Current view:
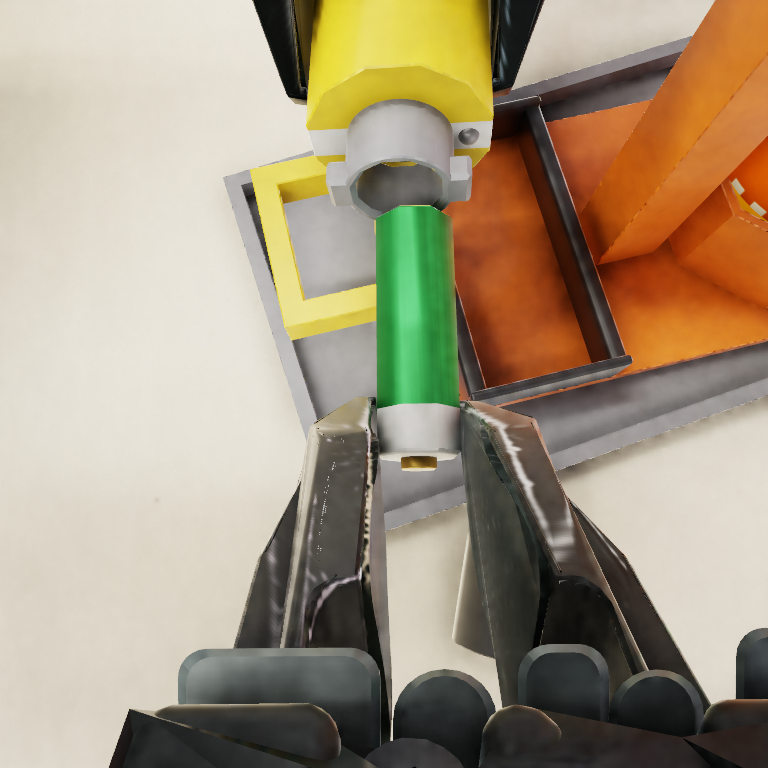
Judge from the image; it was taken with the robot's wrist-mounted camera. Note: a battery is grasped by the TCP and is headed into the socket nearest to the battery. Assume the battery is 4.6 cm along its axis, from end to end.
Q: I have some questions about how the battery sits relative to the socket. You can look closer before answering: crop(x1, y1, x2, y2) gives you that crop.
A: crop(160, 60, 570, 470)
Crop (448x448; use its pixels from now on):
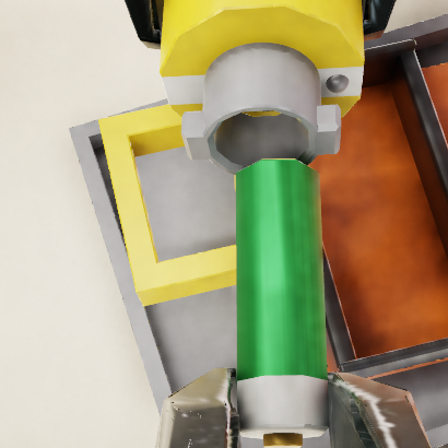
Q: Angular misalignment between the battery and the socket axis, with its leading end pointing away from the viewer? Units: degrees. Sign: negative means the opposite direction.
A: -5
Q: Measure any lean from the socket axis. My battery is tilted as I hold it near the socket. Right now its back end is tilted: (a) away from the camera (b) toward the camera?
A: a
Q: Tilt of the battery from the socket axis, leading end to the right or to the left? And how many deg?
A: left, 1°
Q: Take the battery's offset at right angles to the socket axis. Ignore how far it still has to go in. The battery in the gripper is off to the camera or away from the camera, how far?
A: Away from the camera, 4.7 mm.
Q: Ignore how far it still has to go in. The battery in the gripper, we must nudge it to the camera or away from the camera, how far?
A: To the camera, 4.7 mm.
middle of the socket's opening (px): (261, 145)
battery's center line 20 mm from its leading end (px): (279, 288)
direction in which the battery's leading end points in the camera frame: [-0.01, -0.97, 0.23]
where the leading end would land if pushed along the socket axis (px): (276, 162)
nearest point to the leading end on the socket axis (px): (261, 161)
